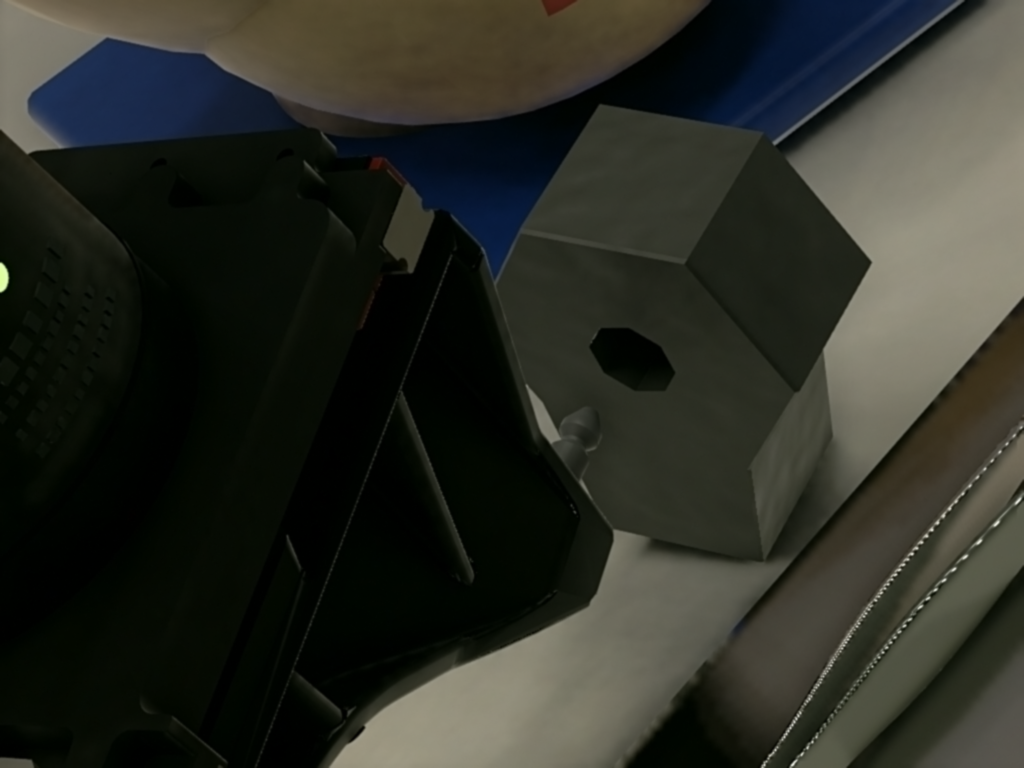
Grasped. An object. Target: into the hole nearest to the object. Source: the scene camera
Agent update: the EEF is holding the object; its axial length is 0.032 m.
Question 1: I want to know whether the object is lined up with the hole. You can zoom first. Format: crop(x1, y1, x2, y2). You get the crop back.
crop(530, 330, 750, 550)
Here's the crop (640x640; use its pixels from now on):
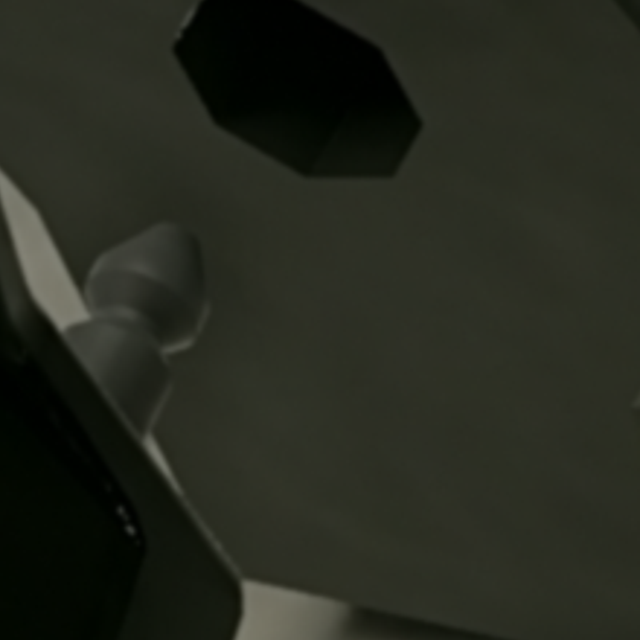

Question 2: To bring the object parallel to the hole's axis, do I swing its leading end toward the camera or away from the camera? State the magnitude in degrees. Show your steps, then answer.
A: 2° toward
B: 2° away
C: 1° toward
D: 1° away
Leading end at (178, 235)
10 mm back along its center line: (100, 390)
If it were straight, that would be at (91, 380)
The difference has a component of 3.7 px away from the camera
At about 11.5 px/mm, that's 3.7 / 11.5 = 0.3 mm
Its tail end leans asin(0.3 / 10) = 2° that way, so its leading end points toward the camera
=> B

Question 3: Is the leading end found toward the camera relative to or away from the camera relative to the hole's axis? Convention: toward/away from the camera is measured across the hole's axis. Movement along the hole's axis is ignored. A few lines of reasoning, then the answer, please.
Leading end at (178, 235), hole at (296, 86)
Gap along the axis ≈ 8.9 mm
Pushed straight in, it lands at (255, 109)
Its miss has a component of 40.6 px away from the camera
Scale that way ≈ 11.81 px/mm
Offset = 40.6 / 11.81 = 3.4 mm
=> away
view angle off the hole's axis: 54°
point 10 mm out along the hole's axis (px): (210, 229)
